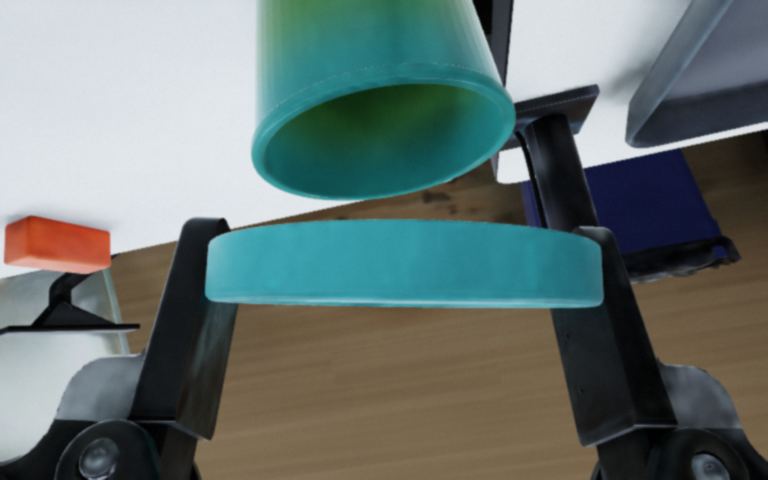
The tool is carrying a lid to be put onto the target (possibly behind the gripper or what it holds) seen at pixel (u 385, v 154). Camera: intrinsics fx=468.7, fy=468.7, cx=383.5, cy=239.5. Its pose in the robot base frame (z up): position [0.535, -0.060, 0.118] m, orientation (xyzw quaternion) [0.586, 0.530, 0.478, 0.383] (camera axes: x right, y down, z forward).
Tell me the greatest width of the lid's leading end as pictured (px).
391 px
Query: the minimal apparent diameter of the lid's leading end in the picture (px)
51 px
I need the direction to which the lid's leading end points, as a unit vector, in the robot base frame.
[-0.11, 0.17, -0.98]
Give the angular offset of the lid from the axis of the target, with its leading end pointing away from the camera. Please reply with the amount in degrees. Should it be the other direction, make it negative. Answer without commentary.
-5
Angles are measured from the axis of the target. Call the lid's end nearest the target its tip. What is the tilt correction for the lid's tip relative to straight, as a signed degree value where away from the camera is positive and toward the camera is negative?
+5°
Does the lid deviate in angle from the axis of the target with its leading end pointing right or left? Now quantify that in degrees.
Right, 10°
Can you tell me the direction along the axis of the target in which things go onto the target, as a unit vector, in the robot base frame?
[0.00, 0.00, -1.00]
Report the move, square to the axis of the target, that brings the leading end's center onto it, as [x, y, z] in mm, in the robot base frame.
[19.9, 2.1, 0.0]
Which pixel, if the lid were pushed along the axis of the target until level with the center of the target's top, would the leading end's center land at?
(378, 116)
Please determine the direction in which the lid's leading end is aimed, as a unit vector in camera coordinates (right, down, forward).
[0.02, -0.99, 0.15]
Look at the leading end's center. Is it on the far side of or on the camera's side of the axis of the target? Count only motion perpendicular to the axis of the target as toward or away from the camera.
Camera's side
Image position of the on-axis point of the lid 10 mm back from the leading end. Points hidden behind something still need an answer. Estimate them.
(400, 304)
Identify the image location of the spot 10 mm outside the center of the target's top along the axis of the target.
(391, 191)
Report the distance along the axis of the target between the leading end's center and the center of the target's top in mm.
30.8 mm
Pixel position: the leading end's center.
(401, 254)
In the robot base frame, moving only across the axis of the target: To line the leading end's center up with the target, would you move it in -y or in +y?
+y
